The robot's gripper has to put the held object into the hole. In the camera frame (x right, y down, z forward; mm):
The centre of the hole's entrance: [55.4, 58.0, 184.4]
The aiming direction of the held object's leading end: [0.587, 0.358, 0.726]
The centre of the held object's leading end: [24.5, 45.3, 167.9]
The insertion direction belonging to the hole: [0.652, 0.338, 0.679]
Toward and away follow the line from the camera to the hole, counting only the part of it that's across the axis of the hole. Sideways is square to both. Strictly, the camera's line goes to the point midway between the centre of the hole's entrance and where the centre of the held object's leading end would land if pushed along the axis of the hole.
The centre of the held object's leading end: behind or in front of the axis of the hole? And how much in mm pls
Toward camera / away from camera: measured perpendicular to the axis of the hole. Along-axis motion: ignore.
behind, 10.9 mm
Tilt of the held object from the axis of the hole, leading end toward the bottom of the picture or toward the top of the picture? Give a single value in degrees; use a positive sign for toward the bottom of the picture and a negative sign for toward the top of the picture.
1
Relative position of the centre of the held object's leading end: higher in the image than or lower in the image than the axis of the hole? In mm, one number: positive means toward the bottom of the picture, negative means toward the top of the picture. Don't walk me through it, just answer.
-0.3
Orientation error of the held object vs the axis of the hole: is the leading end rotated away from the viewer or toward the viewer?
away
